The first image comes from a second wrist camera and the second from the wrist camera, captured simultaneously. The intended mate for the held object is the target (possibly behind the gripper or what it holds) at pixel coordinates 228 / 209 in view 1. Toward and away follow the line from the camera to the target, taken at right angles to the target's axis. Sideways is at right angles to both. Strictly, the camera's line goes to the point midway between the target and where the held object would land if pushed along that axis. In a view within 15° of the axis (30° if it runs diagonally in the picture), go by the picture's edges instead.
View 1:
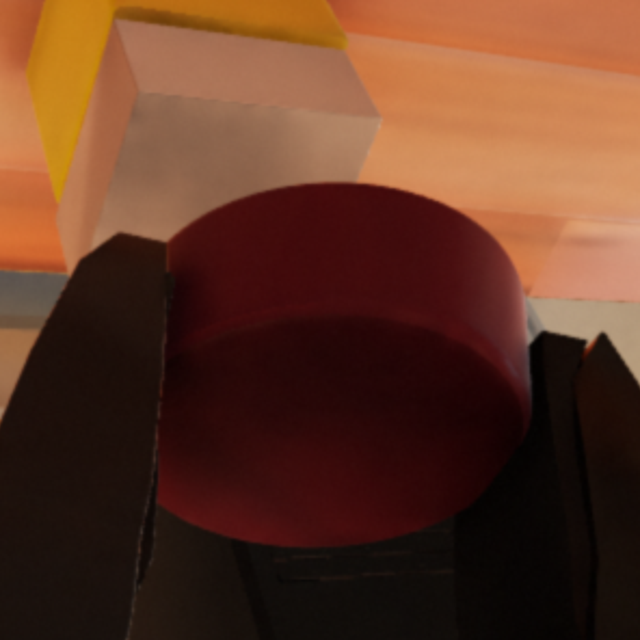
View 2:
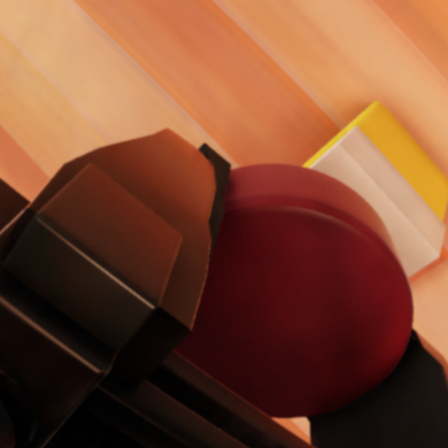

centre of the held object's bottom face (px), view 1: (330, 311)
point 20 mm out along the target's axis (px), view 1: (275, 330)
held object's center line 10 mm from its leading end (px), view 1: (332, 389)
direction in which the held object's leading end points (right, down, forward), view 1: [-0.07, -0.69, 0.72]
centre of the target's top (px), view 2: (337, 242)
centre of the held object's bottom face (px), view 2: (276, 272)
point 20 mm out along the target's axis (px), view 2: (306, 294)
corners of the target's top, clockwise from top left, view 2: (241, 230), (338, 142), (441, 257), (335, 328)
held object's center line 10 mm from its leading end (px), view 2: (271, 306)
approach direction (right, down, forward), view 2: [0.33, -0.54, 0.78]
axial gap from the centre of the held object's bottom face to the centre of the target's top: 19.0 mm
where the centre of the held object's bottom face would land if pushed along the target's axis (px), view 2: (310, 226)
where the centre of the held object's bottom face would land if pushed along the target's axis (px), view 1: (282, 198)
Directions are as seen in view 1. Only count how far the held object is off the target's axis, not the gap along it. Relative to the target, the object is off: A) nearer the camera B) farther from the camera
B
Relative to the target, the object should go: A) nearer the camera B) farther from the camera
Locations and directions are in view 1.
A
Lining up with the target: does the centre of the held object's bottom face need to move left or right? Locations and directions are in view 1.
left
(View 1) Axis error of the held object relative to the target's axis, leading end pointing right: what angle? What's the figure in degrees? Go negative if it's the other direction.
17
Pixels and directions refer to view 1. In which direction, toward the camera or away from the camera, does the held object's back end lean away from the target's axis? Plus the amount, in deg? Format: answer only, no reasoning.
away, 1 degree
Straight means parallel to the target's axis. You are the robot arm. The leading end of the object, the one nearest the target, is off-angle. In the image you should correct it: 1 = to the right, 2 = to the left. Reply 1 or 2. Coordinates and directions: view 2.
1
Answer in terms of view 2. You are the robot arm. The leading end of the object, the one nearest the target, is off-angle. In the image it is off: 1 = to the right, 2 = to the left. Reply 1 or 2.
2
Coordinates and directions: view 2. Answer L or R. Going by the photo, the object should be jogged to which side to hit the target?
R
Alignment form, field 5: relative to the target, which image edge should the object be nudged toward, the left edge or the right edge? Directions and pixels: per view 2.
Right edge
